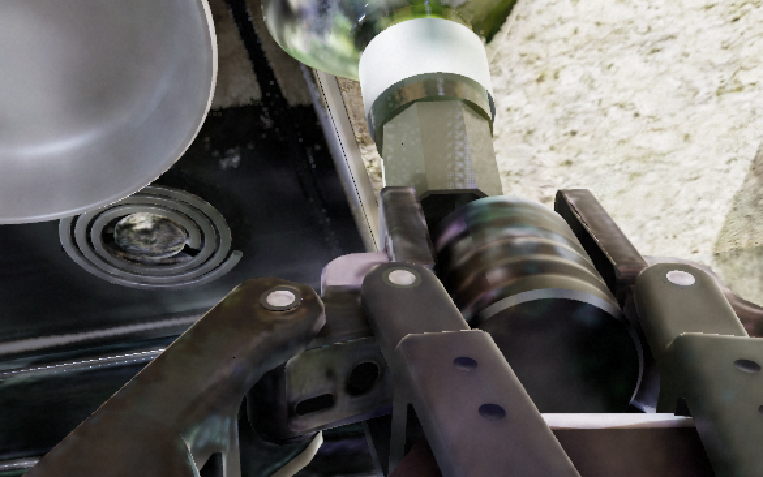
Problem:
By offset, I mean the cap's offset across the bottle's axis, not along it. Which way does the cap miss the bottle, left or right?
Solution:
right
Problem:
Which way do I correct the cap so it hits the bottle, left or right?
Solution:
left
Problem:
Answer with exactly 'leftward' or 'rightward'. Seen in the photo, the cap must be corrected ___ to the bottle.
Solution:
leftward
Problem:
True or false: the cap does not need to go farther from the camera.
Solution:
False
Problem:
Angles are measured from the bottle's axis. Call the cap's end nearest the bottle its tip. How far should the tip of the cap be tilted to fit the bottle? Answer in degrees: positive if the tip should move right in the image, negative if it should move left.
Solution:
+5°
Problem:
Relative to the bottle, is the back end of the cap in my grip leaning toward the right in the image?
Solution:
Yes
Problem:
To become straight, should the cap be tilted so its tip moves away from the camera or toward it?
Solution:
It should be tilted so its tip moves toward the camera.
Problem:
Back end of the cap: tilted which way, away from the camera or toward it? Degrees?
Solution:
Toward the camera, 26°
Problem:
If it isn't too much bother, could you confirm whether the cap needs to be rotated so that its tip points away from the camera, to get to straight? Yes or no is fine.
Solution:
No
